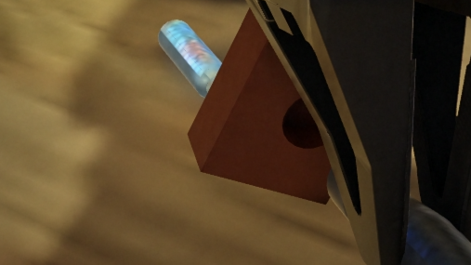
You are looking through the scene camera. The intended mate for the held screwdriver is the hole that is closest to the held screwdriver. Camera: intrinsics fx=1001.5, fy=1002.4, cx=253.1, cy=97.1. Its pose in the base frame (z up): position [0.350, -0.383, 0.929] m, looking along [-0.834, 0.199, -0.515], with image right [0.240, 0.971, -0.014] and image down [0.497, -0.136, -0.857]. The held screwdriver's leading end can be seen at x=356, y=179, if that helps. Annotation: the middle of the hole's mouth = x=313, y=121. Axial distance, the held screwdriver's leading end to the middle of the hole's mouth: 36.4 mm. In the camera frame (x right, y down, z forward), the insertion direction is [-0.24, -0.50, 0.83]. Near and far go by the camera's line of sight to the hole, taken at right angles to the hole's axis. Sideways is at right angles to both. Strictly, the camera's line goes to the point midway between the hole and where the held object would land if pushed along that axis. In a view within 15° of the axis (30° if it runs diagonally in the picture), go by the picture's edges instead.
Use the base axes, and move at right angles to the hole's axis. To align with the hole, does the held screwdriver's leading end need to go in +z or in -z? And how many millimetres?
3.4 mm -z
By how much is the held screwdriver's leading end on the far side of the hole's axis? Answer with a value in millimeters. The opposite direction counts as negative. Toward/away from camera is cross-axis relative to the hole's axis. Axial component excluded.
-2.7
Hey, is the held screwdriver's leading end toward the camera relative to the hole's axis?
Yes
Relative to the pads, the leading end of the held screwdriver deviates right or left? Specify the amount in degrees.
3 degrees left
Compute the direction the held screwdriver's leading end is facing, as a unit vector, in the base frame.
[-0.98, -0.06, -0.20]
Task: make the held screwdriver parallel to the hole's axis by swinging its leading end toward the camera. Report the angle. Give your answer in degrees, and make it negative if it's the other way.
9
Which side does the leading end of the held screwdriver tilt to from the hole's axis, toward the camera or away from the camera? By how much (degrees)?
9 degrees away
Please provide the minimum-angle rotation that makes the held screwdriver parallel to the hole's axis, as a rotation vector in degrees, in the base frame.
[0, 12, -4]
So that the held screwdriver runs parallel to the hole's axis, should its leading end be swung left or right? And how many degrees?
8 degrees right
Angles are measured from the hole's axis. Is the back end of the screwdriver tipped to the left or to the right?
right
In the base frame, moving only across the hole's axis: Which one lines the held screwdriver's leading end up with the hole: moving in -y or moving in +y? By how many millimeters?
0.8 mm -y
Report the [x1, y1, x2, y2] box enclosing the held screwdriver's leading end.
[326, 150, 385, 208]
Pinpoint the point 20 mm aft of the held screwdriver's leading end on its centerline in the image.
x=386, y=209
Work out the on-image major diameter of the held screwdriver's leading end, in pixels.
62
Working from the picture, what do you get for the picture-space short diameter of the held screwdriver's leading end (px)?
53
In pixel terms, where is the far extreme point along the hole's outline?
x=326, y=143
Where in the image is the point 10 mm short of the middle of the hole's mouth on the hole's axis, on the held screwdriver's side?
x=323, y=138
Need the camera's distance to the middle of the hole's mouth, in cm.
30.3 cm
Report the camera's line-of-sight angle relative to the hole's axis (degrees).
36
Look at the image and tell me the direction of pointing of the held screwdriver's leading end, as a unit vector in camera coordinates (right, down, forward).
[-0.29, -0.30, 0.91]
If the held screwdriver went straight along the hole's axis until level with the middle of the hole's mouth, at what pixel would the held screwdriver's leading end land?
x=316, y=111
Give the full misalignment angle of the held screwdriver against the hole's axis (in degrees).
12
